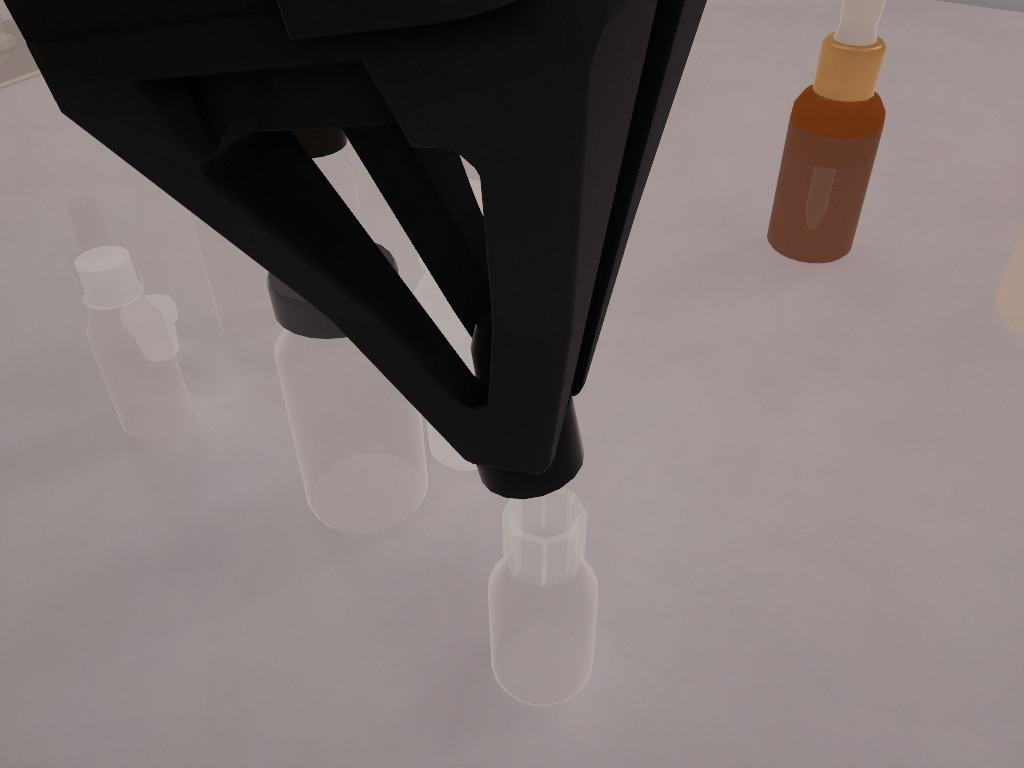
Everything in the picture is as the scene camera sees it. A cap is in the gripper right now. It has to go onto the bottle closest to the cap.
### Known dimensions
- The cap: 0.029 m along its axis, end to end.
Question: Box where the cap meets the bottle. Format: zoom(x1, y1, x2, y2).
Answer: zoom(390, 330, 620, 560)
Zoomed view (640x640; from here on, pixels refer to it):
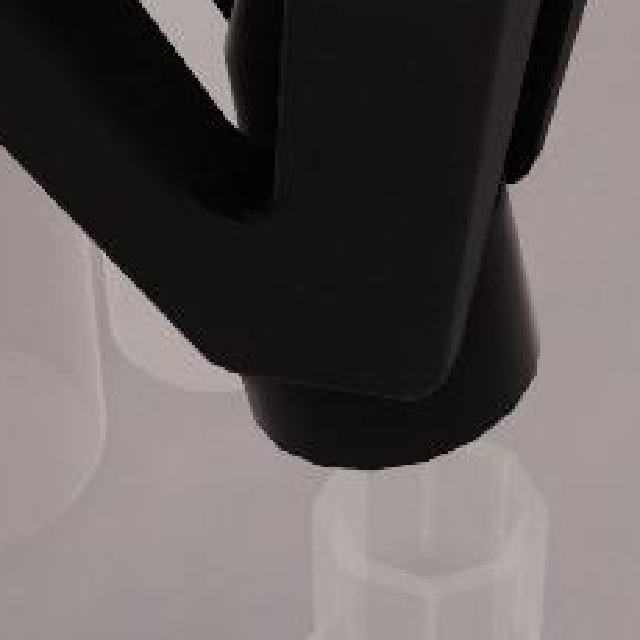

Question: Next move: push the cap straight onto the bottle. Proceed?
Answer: No. Swing the cap's rear end 11.2 degrees right and 3.5 degrees to the near side, pivoting on its bottom. Shift the cap 2 mm right and 8 mm to the near side. Then slide it straight on.

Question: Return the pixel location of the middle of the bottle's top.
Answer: [430, 507]

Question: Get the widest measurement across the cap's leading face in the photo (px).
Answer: 298 px

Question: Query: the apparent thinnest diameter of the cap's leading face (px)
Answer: 188 px

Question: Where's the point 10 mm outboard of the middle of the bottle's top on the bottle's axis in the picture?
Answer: [432, 387]

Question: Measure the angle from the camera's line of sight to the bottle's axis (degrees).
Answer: 42.7 degrees

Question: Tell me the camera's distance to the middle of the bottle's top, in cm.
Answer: 14.8 cm

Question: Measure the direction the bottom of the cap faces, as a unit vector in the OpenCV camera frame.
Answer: [0.20, 0.80, 0.56]

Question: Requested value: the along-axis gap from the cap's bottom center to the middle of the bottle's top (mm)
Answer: 4 mm

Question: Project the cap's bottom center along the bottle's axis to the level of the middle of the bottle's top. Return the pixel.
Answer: [393, 408]
